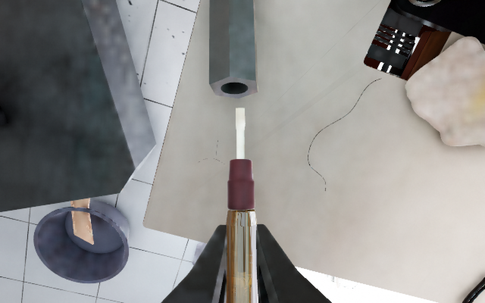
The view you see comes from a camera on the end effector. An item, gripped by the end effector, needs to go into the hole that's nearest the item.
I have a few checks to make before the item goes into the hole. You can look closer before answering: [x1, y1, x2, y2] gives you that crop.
[160, 40, 340, 220]
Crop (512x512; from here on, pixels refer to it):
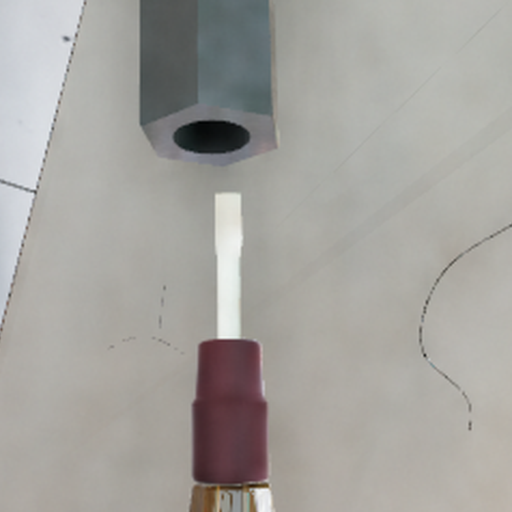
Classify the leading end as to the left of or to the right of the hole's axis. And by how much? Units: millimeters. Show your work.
Leading end at [227, 194], hole at [211, 137]
Gap along the axis ≈ 10.5 mm
Pushed straight in, it lands at [226, 128]
Its miss has a component of 15.1 px to the right
Scale that way ≈ 6.48 px/mm
Offset = 15.1 / 6.48 = 2.3 mm
Answer: Right, 2.3 mm
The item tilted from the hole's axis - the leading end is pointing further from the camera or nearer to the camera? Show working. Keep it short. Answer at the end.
If it were straight, the item would be seen about 69° from end-on
It's seen about 73° from end-on
Its rear end leans 73 - 69 = 4° further from the camera, so its leading end points nearer to the camera
Answer: Nearer
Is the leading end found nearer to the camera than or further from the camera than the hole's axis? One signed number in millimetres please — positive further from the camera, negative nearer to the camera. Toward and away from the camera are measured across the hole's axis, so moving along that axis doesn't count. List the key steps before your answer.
Leading end at [227, 194], hole at [211, 137]
Gap along the axis ≈ 10.5 mm
Pushed straight in, it lands at [226, 128]
Its miss has a component of 9.1 px nearer to the camera
Scale that way ≈ 2.87 px/mm
Offset = 9.1 / 2.87 = 3.2 mm
Answer: -3.2
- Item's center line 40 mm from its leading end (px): [230, 467]
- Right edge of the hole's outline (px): [250, 137]
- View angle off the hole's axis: 65 degrees
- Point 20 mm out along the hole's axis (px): [213, 261]
